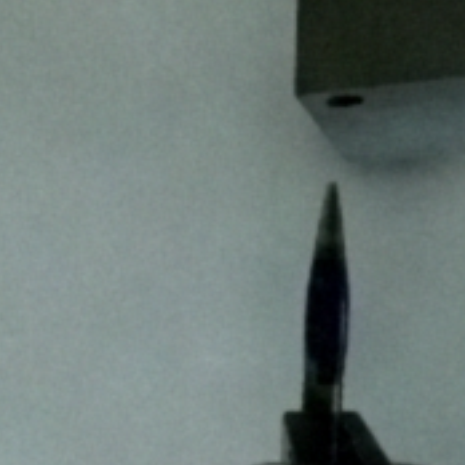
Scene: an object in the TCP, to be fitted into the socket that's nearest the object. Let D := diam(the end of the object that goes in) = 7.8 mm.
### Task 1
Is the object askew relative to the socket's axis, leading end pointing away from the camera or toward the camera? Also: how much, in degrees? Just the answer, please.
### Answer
1 degree toward
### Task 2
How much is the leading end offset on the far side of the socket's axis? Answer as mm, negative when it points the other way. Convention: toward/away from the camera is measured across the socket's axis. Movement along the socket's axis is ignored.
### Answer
-1.8
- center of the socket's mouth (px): (344, 101)
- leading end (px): (332, 182)
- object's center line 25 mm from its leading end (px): (327, 282)
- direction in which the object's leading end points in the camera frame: [0.01, -0.99, -0.16]
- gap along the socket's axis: 20.0 mm
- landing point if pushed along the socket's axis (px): (335, 99)
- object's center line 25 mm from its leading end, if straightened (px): (328, 282)
